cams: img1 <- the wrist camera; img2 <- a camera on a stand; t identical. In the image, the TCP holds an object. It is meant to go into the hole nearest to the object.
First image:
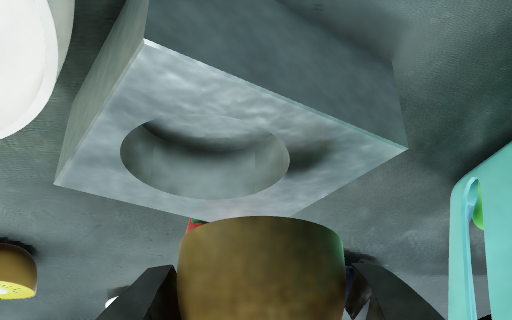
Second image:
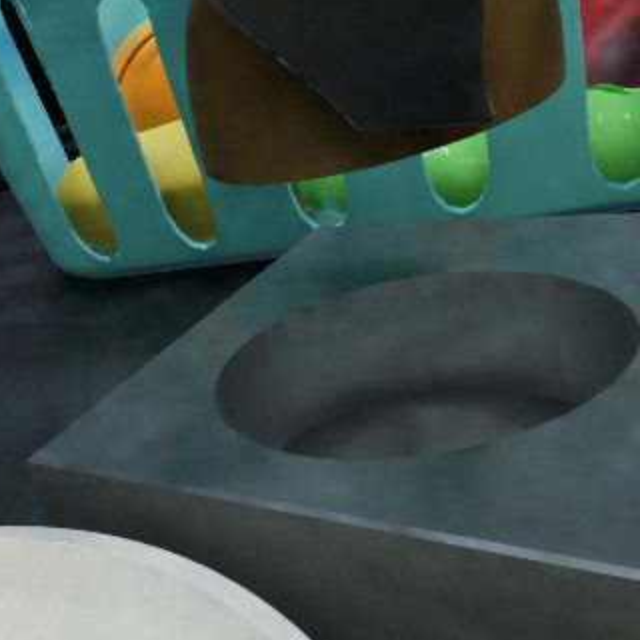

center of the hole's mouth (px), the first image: [205, 163]
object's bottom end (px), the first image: [259, 246]
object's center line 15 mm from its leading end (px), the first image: [260, 299]
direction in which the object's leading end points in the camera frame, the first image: [-0.02, -0.86, 0.52]
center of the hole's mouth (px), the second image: [409, 354]
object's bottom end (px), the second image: [374, 126]
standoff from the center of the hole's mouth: 26.5 mm
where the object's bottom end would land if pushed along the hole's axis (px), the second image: [405, 303]
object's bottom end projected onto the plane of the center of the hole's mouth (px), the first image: [258, 165]

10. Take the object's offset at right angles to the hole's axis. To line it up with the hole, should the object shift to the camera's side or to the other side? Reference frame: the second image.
the camera's side

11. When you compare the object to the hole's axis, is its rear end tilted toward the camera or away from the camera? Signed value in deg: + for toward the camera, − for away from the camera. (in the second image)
-1

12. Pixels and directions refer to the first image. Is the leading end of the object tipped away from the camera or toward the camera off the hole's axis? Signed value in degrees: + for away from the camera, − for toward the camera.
1

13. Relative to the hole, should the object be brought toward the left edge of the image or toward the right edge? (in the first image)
It should be brought toward the left edge.

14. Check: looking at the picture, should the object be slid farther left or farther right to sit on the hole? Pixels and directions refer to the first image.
Farther left
